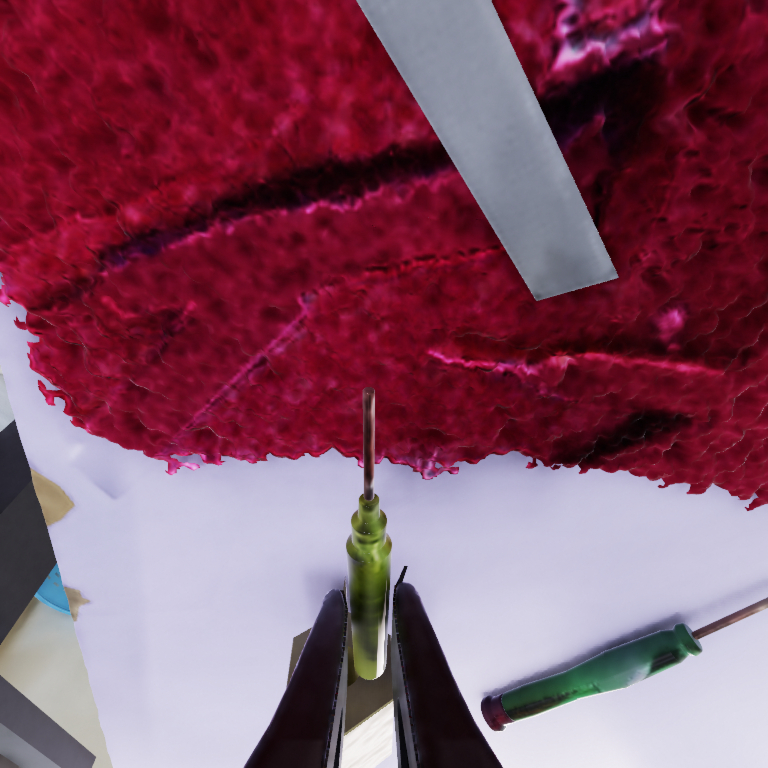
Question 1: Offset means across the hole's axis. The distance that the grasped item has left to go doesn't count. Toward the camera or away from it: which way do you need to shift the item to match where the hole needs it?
Away

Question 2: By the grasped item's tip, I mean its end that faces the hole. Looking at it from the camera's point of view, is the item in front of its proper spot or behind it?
front

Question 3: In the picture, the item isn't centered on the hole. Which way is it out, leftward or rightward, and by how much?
Rightward, 7.9 mm

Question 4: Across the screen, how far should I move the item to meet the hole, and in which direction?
7.9 mm to the left
